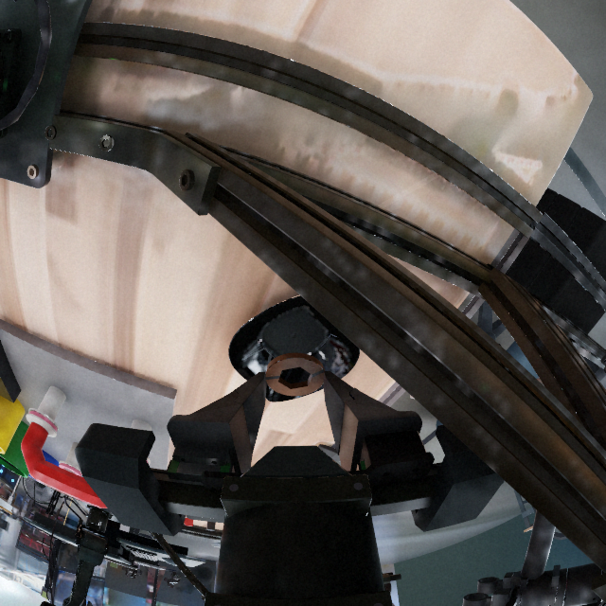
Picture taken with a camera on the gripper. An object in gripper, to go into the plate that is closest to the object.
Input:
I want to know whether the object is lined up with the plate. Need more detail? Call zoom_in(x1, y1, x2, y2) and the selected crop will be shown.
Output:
zoom_in(150, 210, 410, 470)
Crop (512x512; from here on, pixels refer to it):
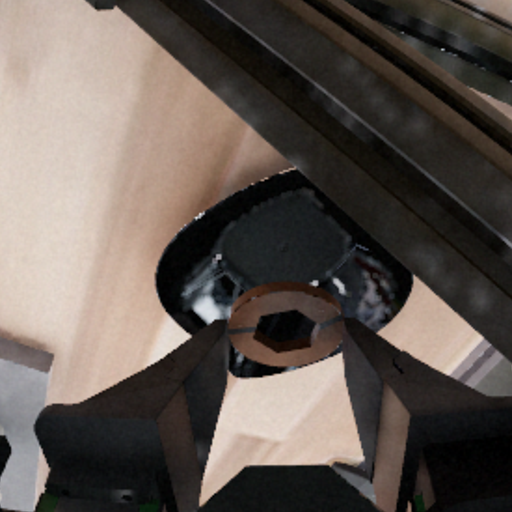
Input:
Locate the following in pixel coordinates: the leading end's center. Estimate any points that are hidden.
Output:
(286, 320)
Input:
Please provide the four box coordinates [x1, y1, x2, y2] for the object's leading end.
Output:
[228, 280, 344, 356]
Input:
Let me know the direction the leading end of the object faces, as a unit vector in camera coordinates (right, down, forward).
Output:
[-0.03, -0.59, 0.81]
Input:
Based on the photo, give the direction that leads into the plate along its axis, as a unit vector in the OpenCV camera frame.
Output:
[-0.03, -0.59, 0.81]
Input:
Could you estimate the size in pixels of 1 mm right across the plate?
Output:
2.8
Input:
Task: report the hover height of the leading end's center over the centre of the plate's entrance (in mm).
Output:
22 mm
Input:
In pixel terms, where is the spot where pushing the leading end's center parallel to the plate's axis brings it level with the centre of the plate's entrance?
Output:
(285, 273)
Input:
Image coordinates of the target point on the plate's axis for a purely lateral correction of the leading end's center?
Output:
(284, 336)
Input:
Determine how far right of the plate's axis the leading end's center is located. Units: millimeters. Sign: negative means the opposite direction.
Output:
1
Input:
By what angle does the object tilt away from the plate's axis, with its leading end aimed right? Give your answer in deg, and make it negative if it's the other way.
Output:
0
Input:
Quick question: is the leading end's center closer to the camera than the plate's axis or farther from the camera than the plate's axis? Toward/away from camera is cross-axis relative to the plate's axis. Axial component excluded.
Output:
Closer
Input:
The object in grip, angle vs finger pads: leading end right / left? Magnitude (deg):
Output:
Unclear from this view: somewhere between 5° left and 24° right. I'd look again from closer, or from another side.
